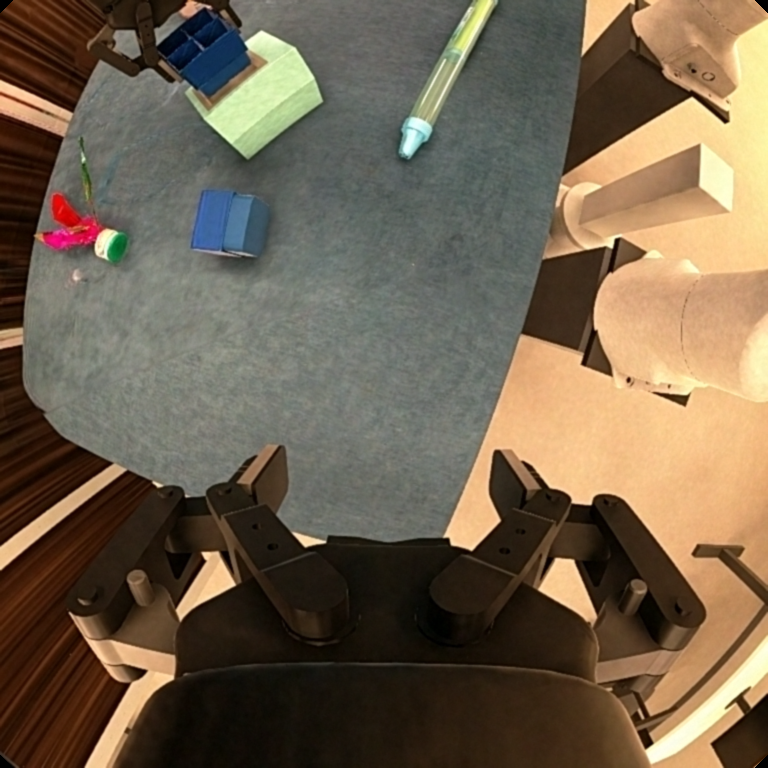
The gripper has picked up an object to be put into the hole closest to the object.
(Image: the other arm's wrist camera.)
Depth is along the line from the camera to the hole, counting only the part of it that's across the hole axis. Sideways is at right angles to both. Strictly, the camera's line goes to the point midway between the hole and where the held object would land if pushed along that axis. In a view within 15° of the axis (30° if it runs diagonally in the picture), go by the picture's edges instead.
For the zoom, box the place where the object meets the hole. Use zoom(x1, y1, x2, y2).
zoom(160, 0, 300, 140)
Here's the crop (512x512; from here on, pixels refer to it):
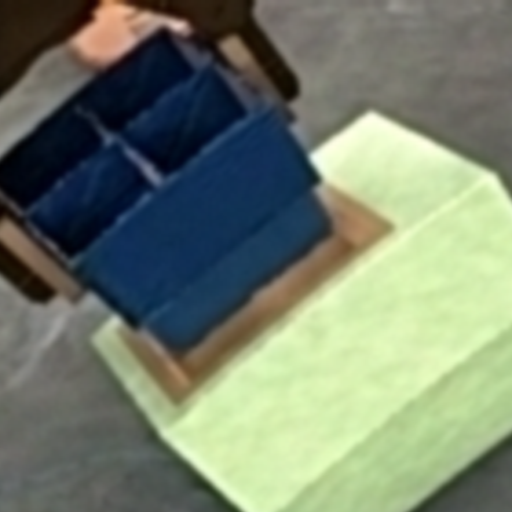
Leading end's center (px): (211, 246)
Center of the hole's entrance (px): (244, 278)
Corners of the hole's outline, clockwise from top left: (131, 322), (298, 184), (374, 234), (186, 387)
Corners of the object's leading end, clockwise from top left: (88, 273), (246, 142), (345, 224), (176, 363)
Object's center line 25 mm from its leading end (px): (173, 202)
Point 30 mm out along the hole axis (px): (186, 215)
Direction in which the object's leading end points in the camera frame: [0.05, -0.20, 0.98]
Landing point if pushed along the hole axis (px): (239, 277)
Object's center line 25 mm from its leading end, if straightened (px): (162, 194)
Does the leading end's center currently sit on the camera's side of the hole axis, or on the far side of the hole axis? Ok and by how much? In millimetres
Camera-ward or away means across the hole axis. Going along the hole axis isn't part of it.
Hard to tell from this view: probably between 1.0 mm to the far side and 13.0 mm to the far side. A closer look or another angle would help.
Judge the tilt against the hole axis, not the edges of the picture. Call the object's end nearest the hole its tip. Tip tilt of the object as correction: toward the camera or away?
As correction, the tip should be tilted 19° toward the camera.
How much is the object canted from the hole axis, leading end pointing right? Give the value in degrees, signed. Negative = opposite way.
-1
